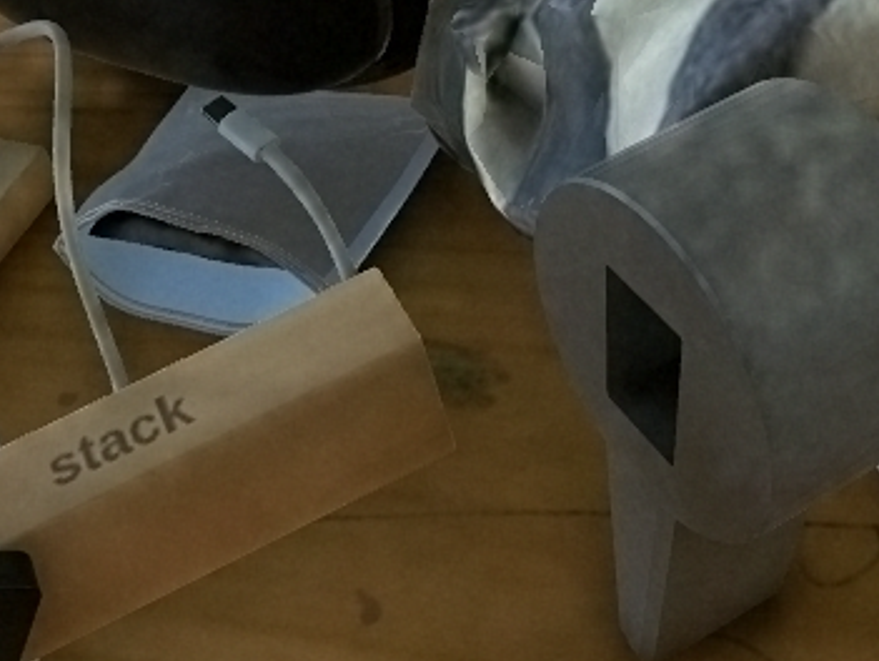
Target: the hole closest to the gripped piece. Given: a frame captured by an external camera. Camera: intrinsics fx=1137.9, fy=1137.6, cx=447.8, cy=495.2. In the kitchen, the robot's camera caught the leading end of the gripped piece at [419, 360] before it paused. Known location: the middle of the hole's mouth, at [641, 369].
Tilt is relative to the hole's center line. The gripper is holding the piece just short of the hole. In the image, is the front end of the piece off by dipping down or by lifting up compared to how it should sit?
down
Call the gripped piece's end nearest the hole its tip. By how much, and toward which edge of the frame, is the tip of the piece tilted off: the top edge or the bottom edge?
2° toward the bottom edge
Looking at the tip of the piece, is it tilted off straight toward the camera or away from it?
Toward
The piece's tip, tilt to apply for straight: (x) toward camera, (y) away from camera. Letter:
y
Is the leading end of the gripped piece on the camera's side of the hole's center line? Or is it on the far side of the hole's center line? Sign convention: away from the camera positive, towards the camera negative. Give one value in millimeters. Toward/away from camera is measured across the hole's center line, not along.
9.3
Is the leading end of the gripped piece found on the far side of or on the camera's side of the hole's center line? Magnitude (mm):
9.3 mm to the far side
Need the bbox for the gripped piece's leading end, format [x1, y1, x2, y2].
[376, 263, 458, 450]
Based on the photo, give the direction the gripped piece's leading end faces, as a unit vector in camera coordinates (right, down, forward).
[0.89, -0.45, 0.08]
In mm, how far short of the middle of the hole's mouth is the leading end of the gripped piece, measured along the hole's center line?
22.5 mm
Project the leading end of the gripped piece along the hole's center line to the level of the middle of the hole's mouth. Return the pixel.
[565, 284]
